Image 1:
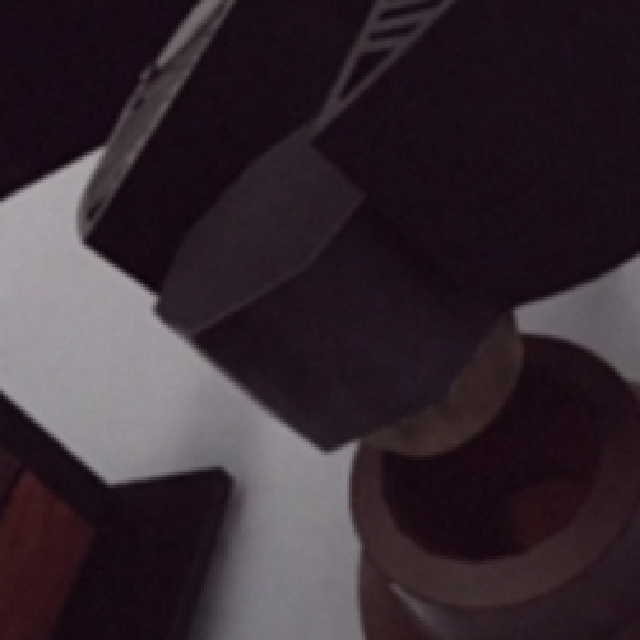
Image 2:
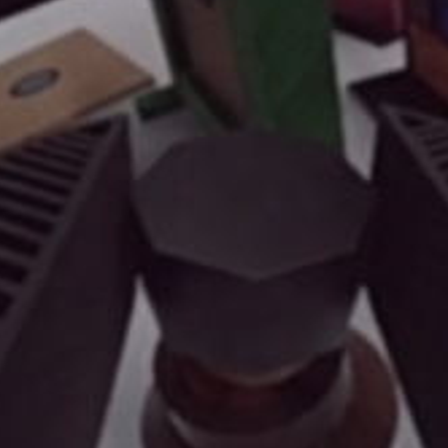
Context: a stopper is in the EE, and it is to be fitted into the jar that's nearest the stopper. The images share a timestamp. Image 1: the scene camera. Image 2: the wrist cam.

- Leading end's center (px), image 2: [252, 337]
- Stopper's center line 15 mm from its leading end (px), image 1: [363, 293]
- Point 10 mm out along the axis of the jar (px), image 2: [233, 312]
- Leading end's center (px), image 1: [445, 379]
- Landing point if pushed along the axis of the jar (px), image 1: [471, 419]
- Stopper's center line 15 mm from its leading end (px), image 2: [252, 269]
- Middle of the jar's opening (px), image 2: [245, 348]
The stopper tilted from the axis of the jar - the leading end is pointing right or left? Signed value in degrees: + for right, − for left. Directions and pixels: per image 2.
-11
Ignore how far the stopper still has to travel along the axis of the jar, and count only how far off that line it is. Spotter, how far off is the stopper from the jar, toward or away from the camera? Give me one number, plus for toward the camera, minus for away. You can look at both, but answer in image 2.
+4.2 mm
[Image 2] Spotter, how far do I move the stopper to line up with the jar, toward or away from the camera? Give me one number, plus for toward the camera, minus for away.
-4.2 mm
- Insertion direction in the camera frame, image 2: [0.15, 0.77, 0.62]
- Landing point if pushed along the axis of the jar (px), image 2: [261, 364]
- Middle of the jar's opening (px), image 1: [484, 449]
